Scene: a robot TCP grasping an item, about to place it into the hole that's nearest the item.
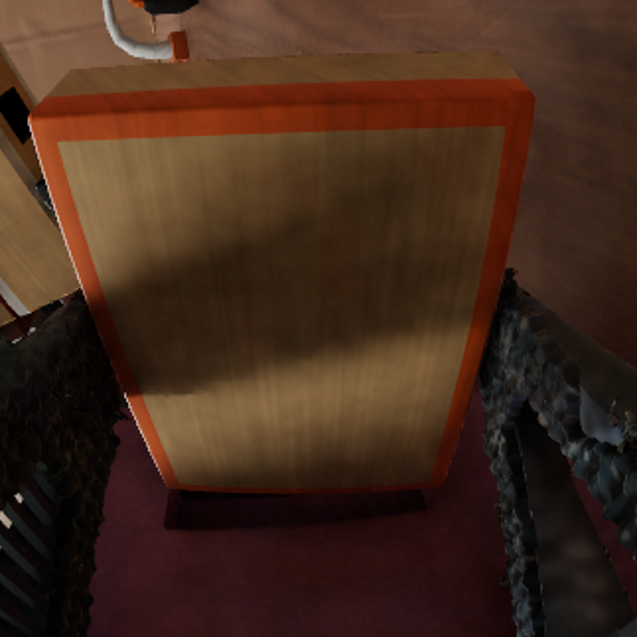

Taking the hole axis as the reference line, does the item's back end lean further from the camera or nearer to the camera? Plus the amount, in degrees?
nearer, 13°
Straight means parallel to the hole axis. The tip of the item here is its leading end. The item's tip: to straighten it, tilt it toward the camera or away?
Toward, by 13°.
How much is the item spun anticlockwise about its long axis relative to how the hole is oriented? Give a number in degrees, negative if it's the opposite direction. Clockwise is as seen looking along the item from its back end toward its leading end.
-5
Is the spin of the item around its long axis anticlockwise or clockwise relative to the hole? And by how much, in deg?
clockwise, 5°
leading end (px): [304, 466]
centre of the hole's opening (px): [297, 497]
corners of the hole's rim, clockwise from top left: [171, 477], [420, 456], [436, 507], [162, 529]
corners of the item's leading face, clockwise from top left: [176, 435], [435, 432], [444, 488], [165, 490]
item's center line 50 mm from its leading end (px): [294, 327]
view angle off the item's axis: 29°
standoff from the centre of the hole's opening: 1.23 cm
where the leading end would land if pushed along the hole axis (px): [307, 497]
